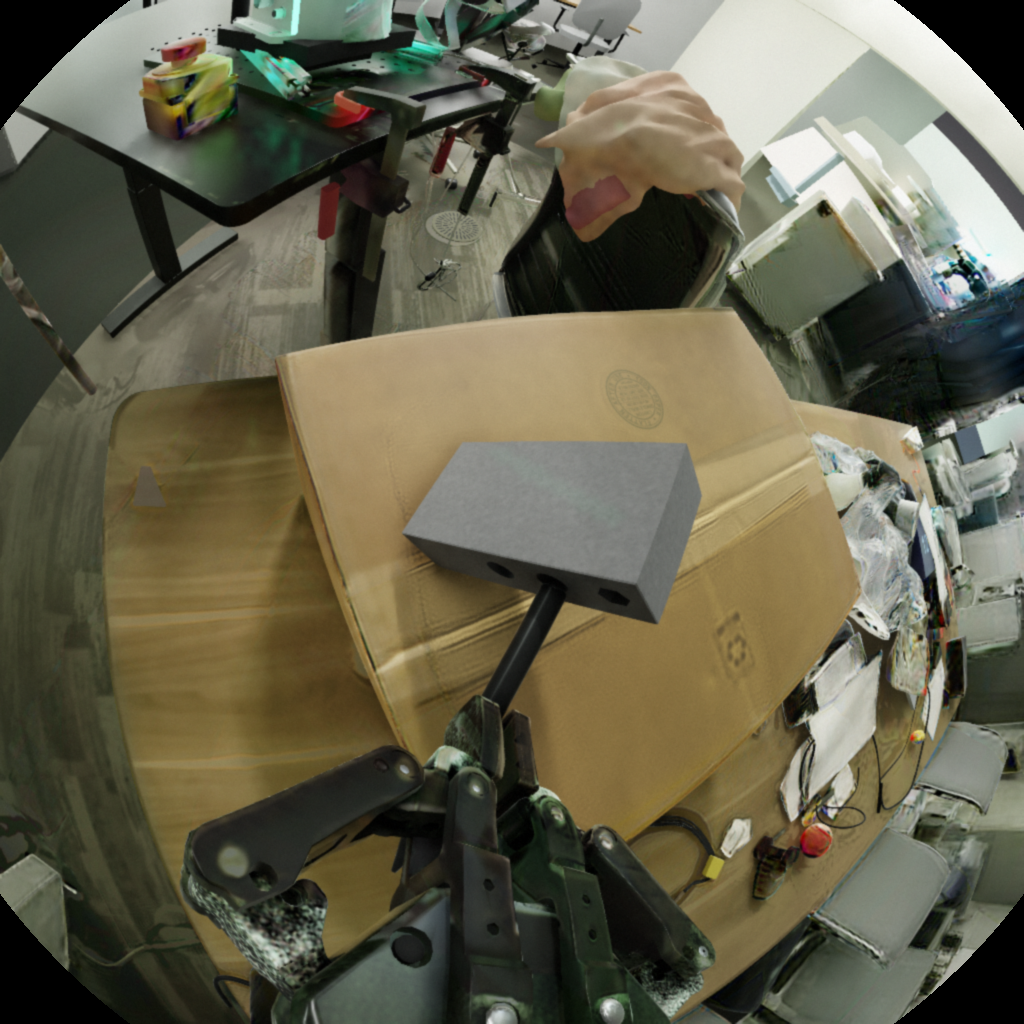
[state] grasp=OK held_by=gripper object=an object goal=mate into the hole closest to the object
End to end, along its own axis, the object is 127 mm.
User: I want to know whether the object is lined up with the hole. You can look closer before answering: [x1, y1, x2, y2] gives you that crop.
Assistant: [480, 520, 630, 670]
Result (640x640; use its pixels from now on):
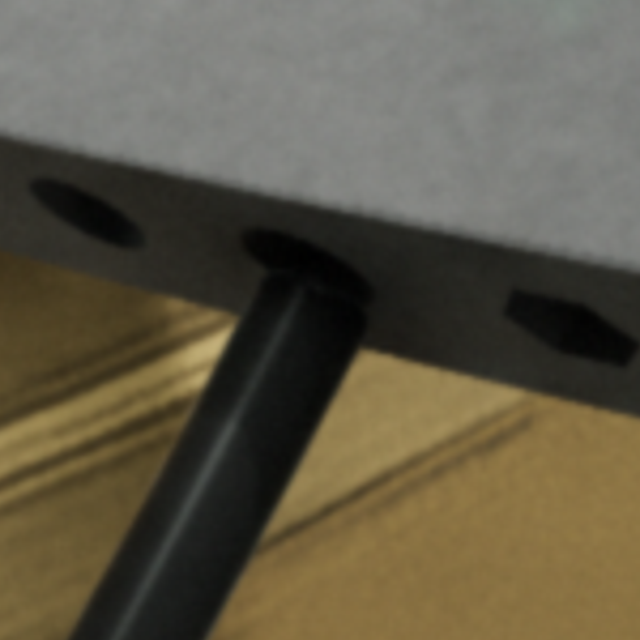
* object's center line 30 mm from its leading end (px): [163, 592]
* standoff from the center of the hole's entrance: 1 mm
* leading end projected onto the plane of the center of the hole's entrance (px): [325, 283]
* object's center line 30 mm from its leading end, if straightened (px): [169, 593]
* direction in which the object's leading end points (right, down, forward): [0.47, -0.81, 0.34]
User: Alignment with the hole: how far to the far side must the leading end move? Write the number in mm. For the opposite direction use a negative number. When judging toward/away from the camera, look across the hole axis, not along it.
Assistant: -2
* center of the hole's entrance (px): [307, 268]
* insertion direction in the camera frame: [0.45, -0.80, 0.40]
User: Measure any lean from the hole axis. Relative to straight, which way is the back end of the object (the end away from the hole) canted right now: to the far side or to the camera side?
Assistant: Far side
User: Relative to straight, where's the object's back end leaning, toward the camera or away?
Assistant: It's leaning away from the camera.
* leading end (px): [322, 290]
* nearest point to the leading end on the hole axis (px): [304, 274]
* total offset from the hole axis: 3 mm
